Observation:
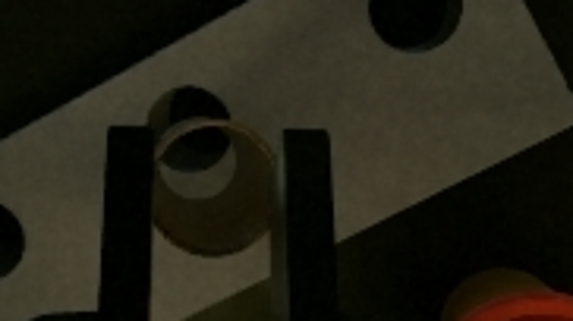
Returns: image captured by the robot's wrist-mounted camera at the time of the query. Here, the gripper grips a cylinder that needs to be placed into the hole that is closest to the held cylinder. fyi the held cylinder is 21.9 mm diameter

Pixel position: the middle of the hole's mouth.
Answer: (188,129)
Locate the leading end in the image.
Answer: (197,160)
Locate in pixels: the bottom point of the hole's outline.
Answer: (188,172)
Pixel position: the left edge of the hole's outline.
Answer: (145,128)
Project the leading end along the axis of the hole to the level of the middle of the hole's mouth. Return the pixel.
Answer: (203,154)
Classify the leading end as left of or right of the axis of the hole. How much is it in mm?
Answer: right, 4.0 mm
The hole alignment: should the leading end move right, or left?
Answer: left
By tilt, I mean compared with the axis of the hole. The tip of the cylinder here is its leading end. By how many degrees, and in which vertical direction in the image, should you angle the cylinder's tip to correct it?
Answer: 6° up
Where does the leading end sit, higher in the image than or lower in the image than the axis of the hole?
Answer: lower
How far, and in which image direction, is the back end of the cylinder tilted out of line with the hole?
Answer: 10° to the right
